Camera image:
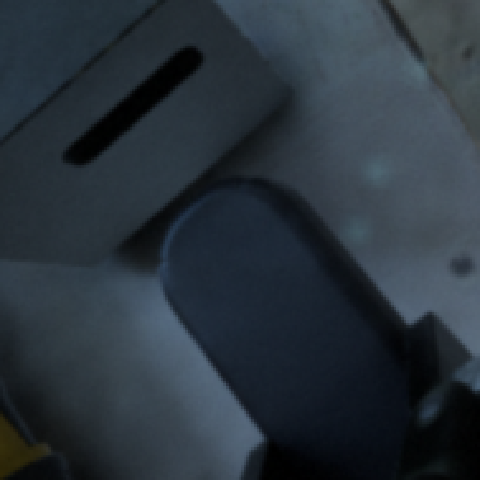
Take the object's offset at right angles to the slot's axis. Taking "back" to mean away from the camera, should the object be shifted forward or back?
forward
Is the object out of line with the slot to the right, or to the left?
left
